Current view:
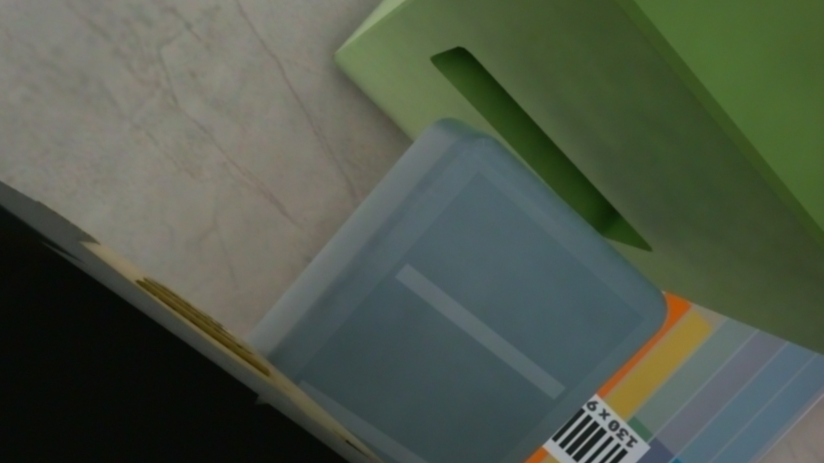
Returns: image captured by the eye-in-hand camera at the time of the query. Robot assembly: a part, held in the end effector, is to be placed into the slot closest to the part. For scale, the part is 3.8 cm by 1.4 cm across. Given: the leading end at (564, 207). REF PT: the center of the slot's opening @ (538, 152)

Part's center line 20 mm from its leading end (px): (457, 320)
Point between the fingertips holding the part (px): (324, 444)
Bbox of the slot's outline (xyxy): [426, 44, 657, 254]
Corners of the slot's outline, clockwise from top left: (426, 57), (463, 44), (657, 254), (595, 234)
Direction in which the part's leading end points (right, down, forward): [0.64, -0.74, -0.19]
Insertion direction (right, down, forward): [0.68, -0.73, -0.04]
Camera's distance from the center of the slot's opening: 9.9 cm
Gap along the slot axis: 6 mm
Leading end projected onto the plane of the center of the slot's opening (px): (598, 170)
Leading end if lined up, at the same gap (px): (508, 184)
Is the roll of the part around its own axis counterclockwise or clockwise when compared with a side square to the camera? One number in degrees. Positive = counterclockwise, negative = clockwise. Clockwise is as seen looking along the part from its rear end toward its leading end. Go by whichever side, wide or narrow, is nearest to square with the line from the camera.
-30
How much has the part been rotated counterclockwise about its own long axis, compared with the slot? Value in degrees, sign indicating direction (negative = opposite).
-5
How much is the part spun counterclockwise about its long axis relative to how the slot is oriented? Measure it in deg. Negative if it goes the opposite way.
-5
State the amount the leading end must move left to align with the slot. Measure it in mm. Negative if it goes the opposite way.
8
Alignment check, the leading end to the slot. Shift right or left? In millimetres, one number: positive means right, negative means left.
-8
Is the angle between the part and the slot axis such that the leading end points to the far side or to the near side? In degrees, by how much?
9° to the near side
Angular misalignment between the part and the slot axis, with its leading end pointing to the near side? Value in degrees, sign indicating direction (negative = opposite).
9
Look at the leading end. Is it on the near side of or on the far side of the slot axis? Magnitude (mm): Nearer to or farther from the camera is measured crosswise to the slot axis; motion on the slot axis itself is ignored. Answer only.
12 mm to the near side
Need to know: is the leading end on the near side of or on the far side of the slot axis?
Near side
